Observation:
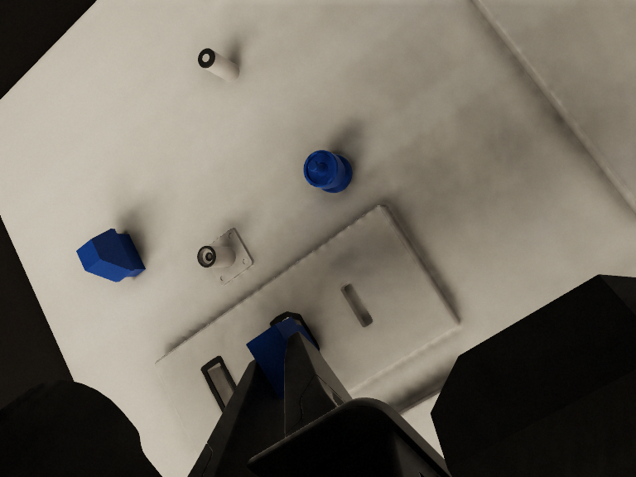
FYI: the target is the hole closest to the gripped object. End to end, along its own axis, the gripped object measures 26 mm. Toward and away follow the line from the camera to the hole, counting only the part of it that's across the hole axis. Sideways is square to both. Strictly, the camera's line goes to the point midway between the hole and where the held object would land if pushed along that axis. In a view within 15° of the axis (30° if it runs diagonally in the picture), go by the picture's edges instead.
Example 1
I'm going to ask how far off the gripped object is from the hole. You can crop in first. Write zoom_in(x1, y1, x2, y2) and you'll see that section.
zoom_in(260, 280, 410, 430)
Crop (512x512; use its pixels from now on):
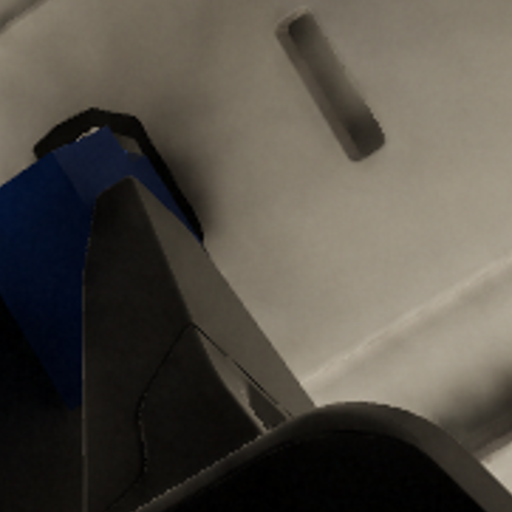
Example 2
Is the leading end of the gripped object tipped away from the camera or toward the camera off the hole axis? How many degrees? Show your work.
Leading end at (147, 225)
20 mm back along its center line: (81, 267)
If it were straight, that would be at (62, 255)
The difference has a component of 13.9 px toward the camera
At about 9.31 px/mm, that's 13.9 / 9.31 = 1.5 mm
Its back end leans asin(1.5 / 20) = 4° that way, so its leading end points away from the camera
Final answer: Away, 4 deg
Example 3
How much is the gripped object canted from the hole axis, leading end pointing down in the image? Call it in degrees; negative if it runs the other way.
-5
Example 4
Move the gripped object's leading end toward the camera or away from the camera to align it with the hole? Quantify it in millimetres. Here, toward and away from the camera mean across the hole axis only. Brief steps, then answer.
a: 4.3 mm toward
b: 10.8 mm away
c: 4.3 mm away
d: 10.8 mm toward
Leading end at (147, 225), hole at (124, 206)
Gap along the axis ≈ 4.9 mm
Pushed straight in, it lands at (166, 219)
Its miss has a component of 35.7 px toward the camera
Scale that way ≈ 8.37 px/mm
Offset = 35.7 / 8.37 = 4.3 mm
Final answer: c
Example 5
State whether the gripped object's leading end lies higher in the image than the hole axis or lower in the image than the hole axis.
Lower
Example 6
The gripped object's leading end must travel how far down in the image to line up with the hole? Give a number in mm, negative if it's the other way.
-2.7
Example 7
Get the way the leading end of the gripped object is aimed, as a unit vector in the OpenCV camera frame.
[0.29, -0.02, 0.96]
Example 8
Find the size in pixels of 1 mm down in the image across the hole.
9.3
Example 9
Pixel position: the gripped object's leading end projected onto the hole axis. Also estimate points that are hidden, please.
(105, 212)
